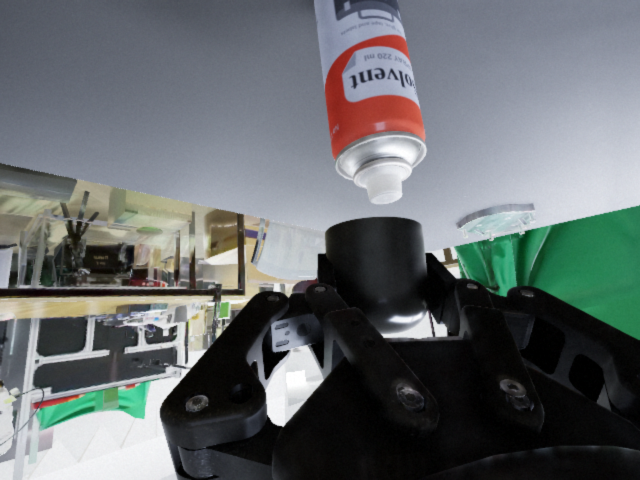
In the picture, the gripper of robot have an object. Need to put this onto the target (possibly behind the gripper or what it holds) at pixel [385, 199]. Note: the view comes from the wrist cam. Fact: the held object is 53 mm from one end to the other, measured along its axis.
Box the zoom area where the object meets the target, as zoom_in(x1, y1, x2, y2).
zoom_in(250, 130, 480, 360)
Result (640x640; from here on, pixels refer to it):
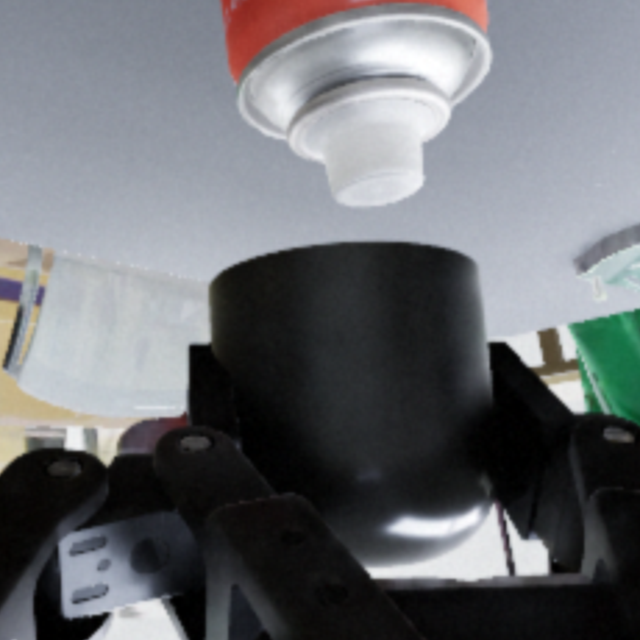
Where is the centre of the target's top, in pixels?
[378, 192]
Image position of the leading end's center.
[341, 284]
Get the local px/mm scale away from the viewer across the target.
1.8
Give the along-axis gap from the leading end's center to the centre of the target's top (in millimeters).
16.6 mm
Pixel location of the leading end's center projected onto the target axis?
[391, 272]
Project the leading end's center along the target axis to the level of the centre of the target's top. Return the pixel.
[329, 205]
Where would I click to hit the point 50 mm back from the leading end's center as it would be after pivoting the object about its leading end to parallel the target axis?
[379, 548]
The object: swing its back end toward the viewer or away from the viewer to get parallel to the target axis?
away
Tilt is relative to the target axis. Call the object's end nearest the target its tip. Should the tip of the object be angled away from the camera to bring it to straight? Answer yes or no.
no
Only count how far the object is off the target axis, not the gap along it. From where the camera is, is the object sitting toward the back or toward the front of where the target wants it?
back
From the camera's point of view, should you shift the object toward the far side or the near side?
The near side
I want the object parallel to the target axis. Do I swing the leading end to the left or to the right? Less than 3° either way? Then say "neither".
left
